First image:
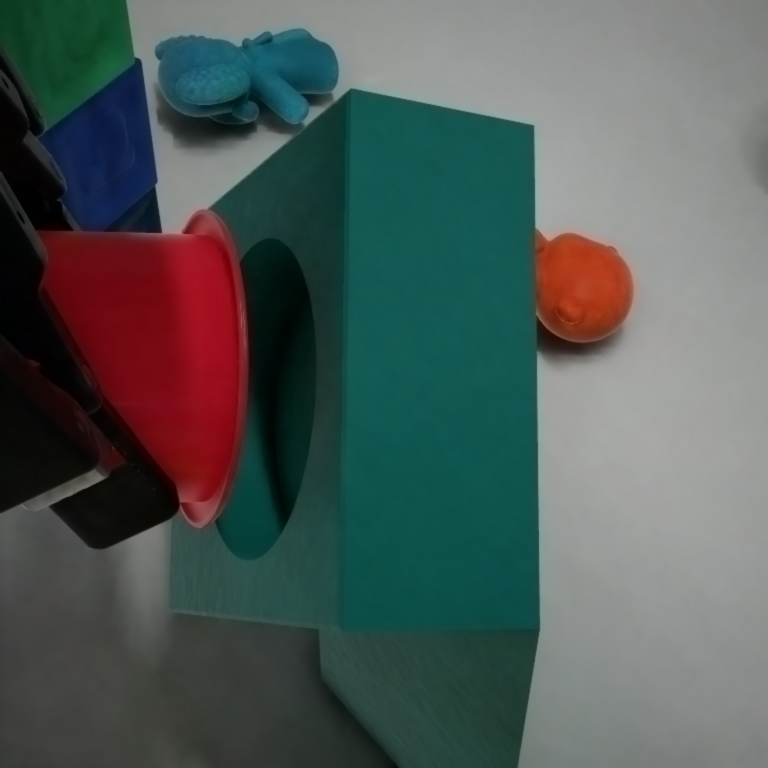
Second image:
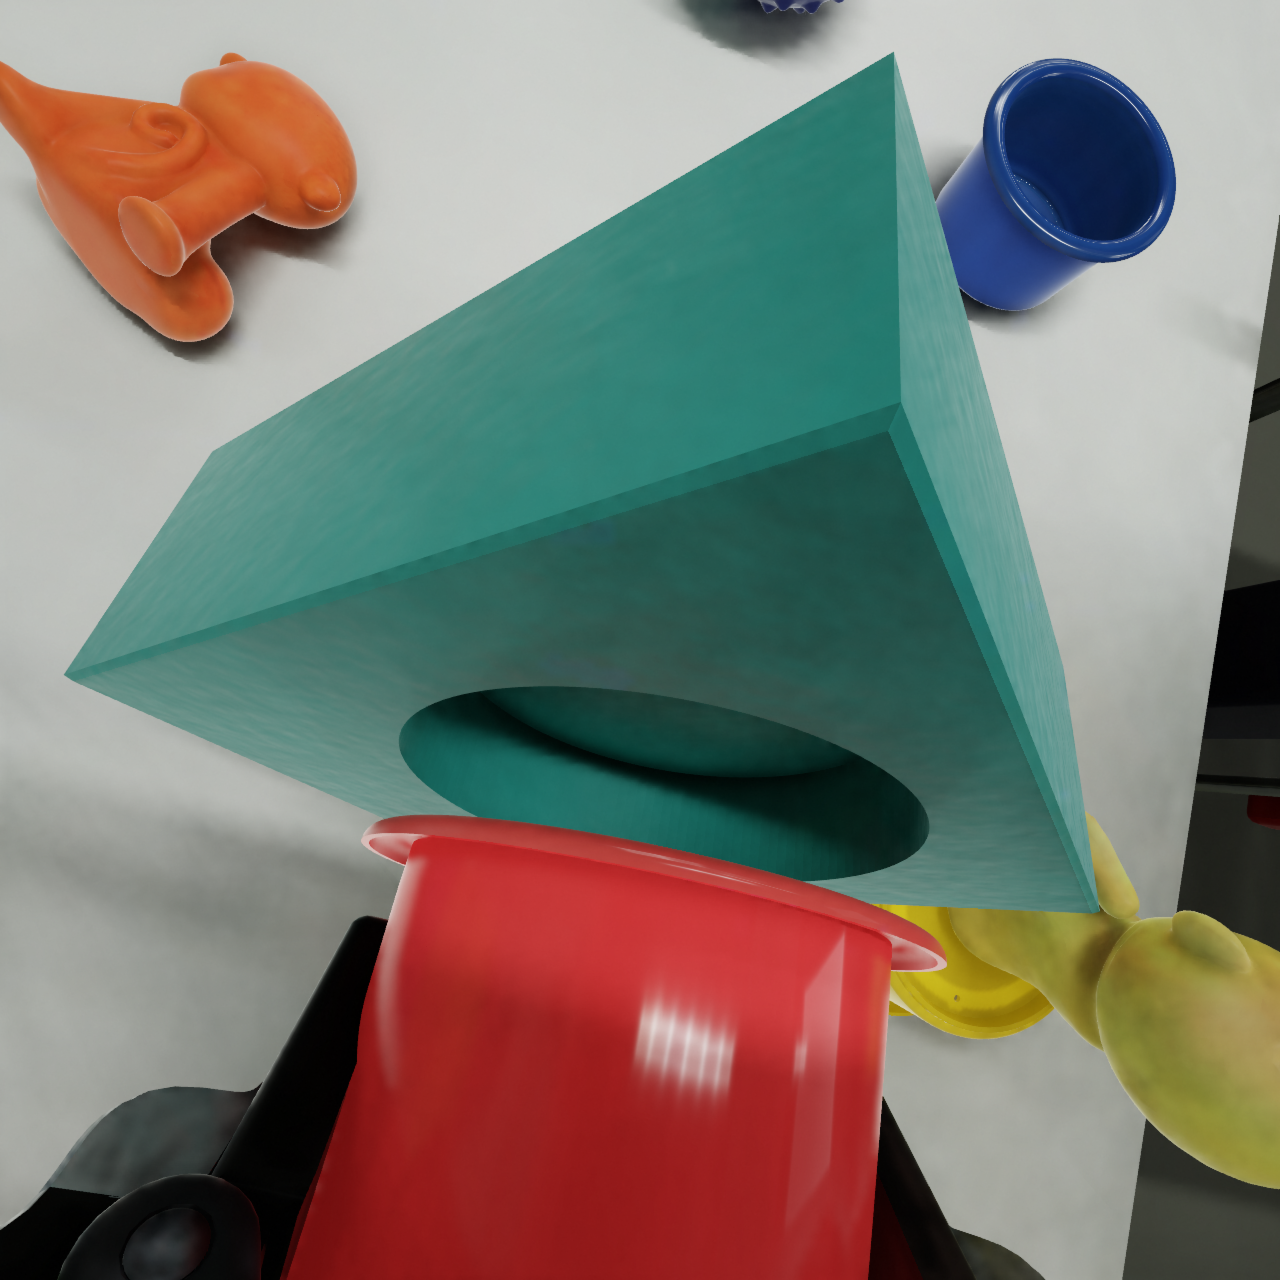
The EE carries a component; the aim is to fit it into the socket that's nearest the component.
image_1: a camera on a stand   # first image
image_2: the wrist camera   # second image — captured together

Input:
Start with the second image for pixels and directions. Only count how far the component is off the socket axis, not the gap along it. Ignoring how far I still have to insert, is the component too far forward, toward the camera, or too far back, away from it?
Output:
It's too far forward.
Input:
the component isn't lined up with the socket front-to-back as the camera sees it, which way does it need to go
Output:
back, away from the camera
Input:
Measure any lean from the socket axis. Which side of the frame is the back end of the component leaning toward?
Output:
Left
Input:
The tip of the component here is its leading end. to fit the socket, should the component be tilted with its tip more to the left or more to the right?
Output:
left
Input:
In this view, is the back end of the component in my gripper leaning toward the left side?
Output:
Yes
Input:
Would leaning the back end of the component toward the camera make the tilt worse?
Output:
No
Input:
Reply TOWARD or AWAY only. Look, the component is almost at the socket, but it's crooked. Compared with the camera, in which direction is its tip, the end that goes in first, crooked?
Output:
TOWARD
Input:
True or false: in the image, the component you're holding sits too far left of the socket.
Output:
False
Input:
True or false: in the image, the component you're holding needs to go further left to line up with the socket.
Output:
True
